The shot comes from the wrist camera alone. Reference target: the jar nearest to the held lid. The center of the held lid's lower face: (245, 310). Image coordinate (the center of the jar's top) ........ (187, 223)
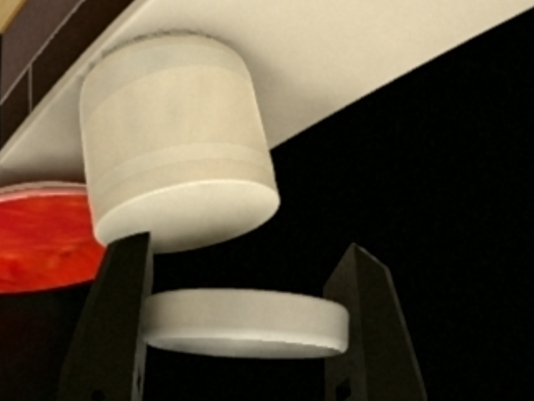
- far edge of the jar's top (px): (196, 249)
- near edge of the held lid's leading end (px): (246, 289)
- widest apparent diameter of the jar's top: 187 px
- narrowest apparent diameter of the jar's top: 63 px
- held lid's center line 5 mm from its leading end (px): (244, 332)
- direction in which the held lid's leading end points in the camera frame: [0.04, -0.96, 0.27]
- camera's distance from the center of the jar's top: 11.0 cm
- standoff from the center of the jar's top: 18.5 mm
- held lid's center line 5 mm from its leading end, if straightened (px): (250, 332)
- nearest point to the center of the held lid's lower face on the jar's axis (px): (204, 309)
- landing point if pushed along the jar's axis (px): (228, 231)
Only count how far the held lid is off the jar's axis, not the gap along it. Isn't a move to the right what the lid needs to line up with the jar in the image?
No
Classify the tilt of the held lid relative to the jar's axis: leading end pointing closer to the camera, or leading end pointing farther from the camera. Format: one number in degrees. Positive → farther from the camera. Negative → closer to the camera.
0
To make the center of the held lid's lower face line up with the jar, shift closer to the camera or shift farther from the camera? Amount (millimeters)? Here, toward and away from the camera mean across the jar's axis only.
11.3 mm closer
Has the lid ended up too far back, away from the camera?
Yes
